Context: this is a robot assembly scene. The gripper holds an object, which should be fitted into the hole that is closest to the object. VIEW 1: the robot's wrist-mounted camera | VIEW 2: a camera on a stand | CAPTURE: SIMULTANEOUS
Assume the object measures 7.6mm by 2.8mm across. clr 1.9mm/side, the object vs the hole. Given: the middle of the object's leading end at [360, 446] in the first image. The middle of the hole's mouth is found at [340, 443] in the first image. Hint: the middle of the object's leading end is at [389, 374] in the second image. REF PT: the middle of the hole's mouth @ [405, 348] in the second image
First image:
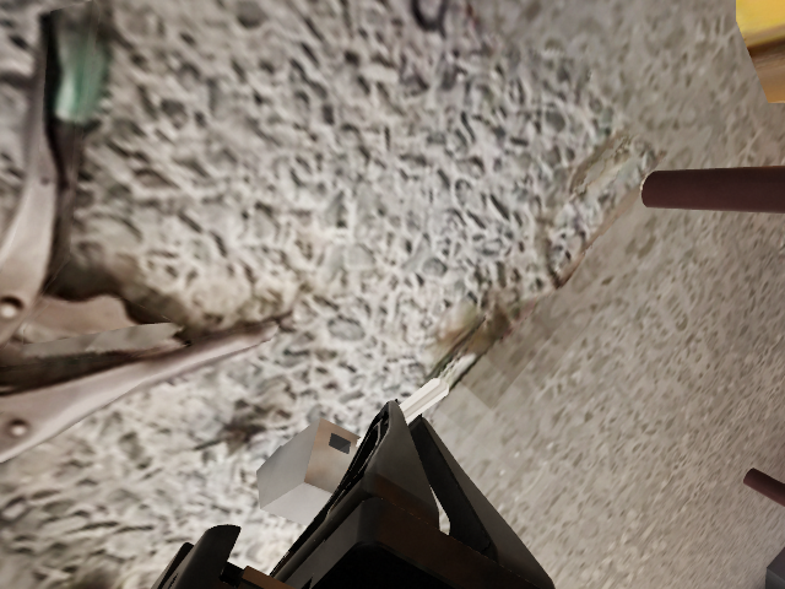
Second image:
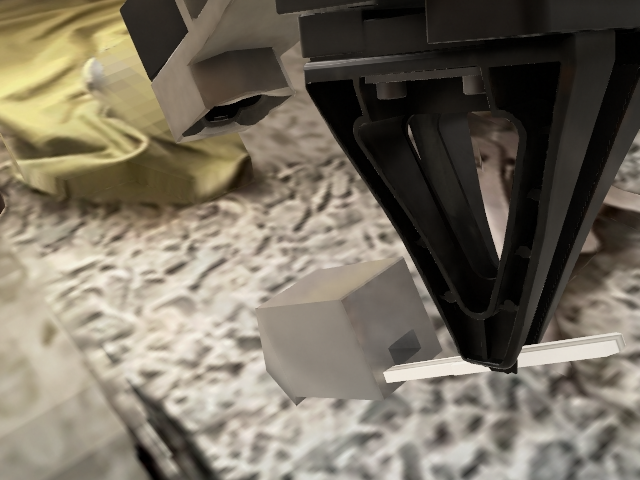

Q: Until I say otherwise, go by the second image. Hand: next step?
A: Swing the object's tail end 6° down in the image and 5° closer to the camera, pivoting on its leading end. Twist it 8° counterclockwise, as seen from its tail end. Shift the object 7.1 mm up in the image and 8.0 mm farther from the camera. Then push it straight in.
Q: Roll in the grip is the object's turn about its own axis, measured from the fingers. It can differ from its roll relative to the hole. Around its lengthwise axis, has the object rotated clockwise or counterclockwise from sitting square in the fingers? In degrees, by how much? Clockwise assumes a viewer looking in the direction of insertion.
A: counterclockwise, 1°
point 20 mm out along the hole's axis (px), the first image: [364, 427]
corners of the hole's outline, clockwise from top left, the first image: [331, 432], [351, 441], [348, 454], [328, 445]
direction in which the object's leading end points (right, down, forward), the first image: [-0.52, 0.61, 0.60]
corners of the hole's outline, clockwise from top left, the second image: [387, 347], [413, 328], [421, 348], [396, 368]
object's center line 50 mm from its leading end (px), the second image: [553, 352]
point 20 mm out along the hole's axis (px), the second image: [458, 346]
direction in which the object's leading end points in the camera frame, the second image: [-0.67, 0.22, 0.70]
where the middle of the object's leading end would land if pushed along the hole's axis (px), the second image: [384, 374]
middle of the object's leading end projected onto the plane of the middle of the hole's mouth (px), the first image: [358, 447]
